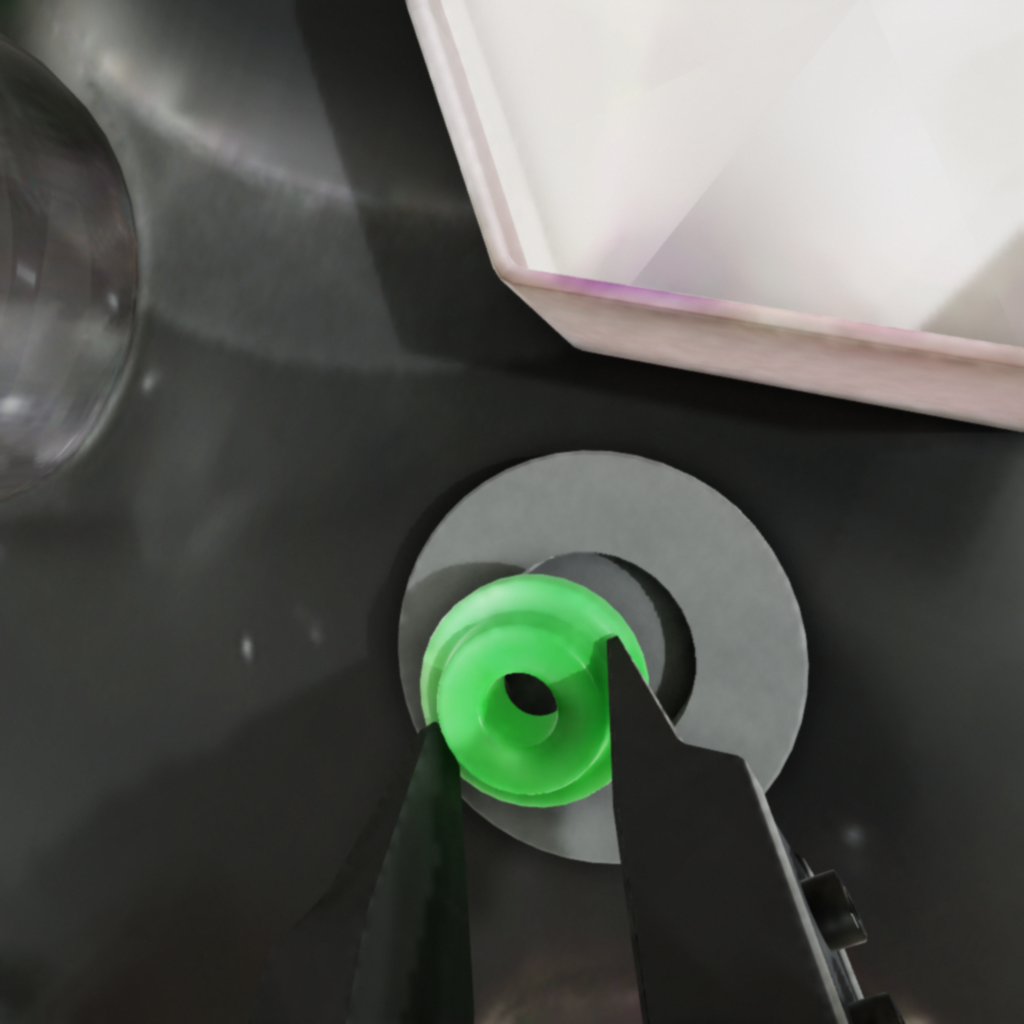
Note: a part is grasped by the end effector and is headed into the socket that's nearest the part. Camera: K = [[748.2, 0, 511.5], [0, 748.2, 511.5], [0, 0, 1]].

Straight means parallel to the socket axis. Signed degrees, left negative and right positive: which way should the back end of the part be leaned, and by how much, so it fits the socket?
-4°

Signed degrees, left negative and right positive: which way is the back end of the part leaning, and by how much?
+4°

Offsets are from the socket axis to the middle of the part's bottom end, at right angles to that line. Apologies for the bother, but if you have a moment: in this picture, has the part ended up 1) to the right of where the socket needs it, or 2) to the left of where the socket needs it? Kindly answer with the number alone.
2

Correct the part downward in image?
No

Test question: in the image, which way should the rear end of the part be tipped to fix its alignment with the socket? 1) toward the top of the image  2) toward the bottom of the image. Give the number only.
1

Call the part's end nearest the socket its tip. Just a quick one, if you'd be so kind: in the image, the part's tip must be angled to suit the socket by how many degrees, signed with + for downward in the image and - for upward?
+3°
